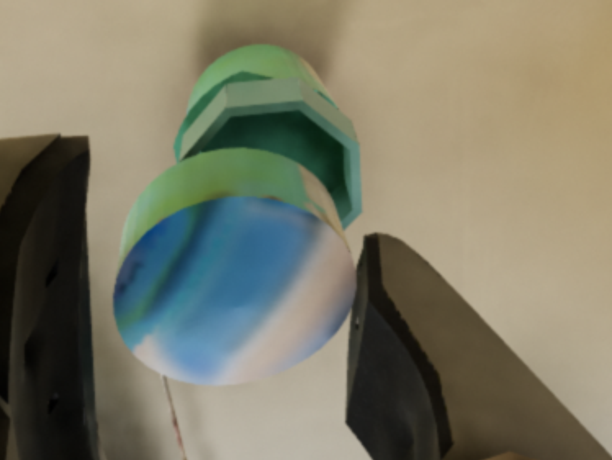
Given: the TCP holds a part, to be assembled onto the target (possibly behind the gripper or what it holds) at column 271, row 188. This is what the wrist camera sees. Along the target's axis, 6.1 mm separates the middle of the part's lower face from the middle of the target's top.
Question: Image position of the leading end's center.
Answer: [229, 244]

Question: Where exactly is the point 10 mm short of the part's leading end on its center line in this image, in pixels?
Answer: [228, 287]

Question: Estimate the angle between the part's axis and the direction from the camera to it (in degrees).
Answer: 34°

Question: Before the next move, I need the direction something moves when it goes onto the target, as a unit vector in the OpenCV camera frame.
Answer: [0.00, -0.45, 0.89]

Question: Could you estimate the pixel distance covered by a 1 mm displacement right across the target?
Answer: 6.8

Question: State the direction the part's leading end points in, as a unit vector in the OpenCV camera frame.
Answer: [-0.01, -0.52, 0.86]

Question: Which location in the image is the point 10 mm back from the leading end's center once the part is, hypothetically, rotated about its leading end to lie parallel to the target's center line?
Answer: [228, 282]

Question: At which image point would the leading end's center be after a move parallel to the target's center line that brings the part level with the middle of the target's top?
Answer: [229, 223]

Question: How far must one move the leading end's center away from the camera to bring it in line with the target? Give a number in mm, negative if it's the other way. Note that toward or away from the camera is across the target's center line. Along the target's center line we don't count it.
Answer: -5.7

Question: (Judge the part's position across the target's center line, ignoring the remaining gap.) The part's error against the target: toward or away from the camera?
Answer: Away

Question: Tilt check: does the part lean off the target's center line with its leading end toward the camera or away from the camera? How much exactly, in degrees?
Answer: Toward, 4°

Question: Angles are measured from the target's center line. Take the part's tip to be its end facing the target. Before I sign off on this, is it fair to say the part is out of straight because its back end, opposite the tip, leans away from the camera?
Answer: Yes

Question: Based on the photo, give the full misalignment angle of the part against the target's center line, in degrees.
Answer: 4°
